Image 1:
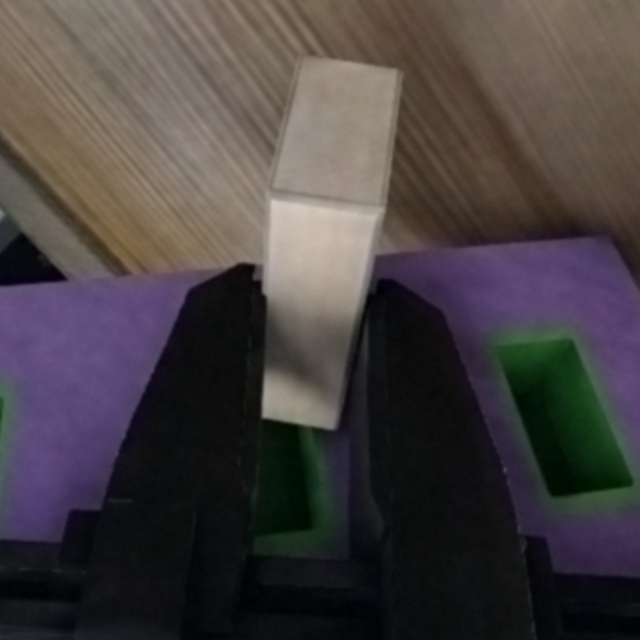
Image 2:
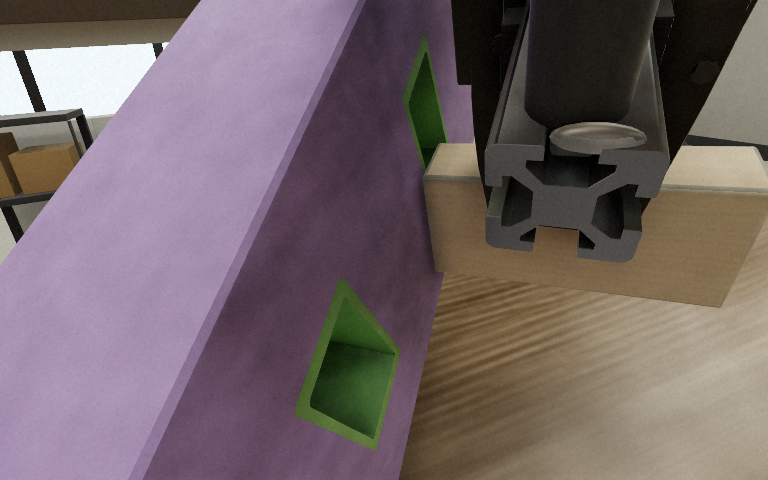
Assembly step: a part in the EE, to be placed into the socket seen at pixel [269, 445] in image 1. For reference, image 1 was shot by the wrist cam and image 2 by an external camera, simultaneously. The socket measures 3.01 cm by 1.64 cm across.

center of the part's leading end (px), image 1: (309, 356)
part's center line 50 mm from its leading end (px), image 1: (332, 179)
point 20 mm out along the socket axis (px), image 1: (272, 391)
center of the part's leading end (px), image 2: (436, 209)
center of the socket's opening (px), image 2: (430, 131)
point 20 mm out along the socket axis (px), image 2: (523, 130)
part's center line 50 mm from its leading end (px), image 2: (674, 225)
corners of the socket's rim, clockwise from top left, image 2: (426, 48), (447, 149), (434, 199), (407, 105)
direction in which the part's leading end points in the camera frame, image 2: [-0.93, -0.10, 0.37]
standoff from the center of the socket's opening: 0.4 mm
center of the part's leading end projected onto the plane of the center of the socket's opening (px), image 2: (434, 209)
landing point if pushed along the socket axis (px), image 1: (309, 357)

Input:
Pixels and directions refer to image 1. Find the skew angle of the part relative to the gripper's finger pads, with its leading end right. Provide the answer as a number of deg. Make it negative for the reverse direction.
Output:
0

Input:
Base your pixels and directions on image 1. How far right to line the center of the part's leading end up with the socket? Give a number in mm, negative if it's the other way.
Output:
-5.8

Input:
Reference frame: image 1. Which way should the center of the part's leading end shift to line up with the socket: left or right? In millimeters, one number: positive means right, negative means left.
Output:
-5.8

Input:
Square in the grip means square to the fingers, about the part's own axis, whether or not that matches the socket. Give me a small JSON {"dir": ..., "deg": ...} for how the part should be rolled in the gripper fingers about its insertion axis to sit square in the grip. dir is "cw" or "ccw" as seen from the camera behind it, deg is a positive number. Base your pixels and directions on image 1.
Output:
{"dir": "ccw", "deg": 7}

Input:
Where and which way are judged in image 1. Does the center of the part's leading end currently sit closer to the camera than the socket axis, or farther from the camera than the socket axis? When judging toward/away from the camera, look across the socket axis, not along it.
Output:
farther

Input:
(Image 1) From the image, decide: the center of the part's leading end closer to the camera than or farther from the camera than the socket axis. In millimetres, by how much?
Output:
farther, 18.4 mm

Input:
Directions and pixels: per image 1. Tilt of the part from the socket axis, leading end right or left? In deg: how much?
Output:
0°

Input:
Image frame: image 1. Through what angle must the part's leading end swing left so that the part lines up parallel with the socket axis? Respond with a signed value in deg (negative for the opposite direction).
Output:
0

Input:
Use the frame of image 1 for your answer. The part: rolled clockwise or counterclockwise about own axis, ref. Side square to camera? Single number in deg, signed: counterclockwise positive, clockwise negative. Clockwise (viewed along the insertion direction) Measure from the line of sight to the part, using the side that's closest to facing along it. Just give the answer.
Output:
-2

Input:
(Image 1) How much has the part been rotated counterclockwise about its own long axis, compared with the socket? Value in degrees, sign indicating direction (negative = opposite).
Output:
-17
